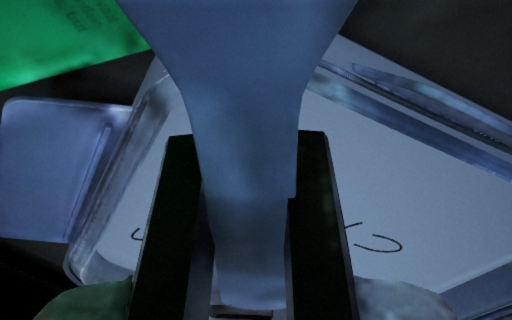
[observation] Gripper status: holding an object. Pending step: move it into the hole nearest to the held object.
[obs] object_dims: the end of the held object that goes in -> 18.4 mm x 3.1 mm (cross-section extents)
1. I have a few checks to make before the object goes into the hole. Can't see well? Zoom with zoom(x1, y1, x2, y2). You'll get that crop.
zoom(150, 150, 320, 320)
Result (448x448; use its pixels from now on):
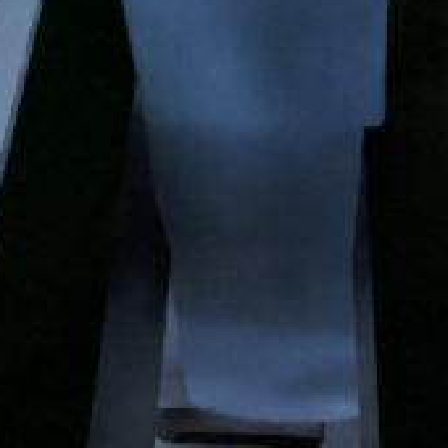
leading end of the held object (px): (280, 410)
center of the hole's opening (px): (239, 427)
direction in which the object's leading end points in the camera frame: [0.02, 0.47, 0.88]
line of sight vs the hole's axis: 7°
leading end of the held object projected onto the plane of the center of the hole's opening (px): (281, 419)
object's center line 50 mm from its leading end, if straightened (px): (272, 321)
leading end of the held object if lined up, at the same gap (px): (236, 418)
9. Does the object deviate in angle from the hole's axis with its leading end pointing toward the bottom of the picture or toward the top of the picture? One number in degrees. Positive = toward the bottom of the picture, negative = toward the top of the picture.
5
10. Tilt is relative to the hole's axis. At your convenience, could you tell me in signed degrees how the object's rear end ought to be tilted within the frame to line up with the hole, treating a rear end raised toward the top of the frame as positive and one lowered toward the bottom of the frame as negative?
-5°
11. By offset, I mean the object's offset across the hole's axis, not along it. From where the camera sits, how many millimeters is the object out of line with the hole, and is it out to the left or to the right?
5 mm, to the right
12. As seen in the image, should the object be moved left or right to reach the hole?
Left
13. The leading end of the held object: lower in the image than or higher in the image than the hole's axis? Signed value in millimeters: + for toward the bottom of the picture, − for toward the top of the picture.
-1
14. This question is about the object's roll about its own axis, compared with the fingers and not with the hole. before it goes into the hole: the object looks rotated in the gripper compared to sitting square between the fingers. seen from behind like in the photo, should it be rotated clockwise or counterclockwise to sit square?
counterclockwise
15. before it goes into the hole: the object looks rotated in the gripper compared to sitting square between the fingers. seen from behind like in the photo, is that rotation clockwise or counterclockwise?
clockwise
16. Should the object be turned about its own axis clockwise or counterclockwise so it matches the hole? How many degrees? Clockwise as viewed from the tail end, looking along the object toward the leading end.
counterclockwise, 1°
